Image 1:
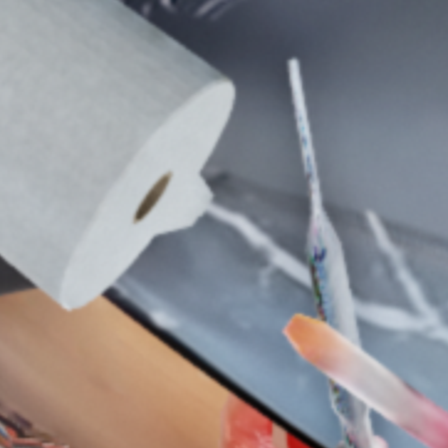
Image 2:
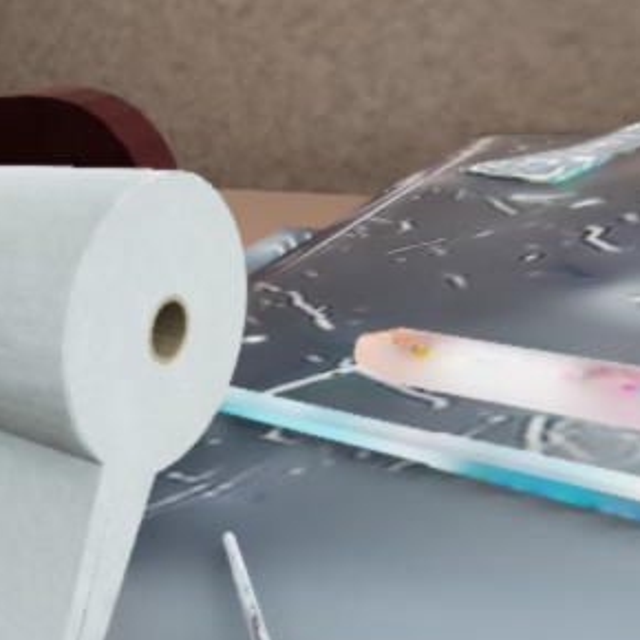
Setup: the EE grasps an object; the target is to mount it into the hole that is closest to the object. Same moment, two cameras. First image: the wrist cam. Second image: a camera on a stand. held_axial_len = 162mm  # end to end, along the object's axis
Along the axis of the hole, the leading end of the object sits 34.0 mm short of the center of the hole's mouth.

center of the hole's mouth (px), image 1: [152, 197]
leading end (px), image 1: [289, 322]
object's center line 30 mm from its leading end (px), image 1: [420, 417]
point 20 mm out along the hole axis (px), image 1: [238, 261]
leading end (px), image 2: [360, 348]
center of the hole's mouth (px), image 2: [169, 330]
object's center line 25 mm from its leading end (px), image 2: [565, 385]
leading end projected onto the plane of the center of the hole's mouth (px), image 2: [162, 314]
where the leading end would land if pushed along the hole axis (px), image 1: [140, 211]
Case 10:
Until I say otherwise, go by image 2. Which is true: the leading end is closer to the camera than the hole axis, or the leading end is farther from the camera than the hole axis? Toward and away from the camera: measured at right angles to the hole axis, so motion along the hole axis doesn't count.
closer
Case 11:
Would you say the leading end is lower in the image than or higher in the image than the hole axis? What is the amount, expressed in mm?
higher, 2 mm
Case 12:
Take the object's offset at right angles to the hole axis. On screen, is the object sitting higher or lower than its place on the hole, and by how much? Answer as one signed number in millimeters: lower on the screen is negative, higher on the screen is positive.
+2 mm
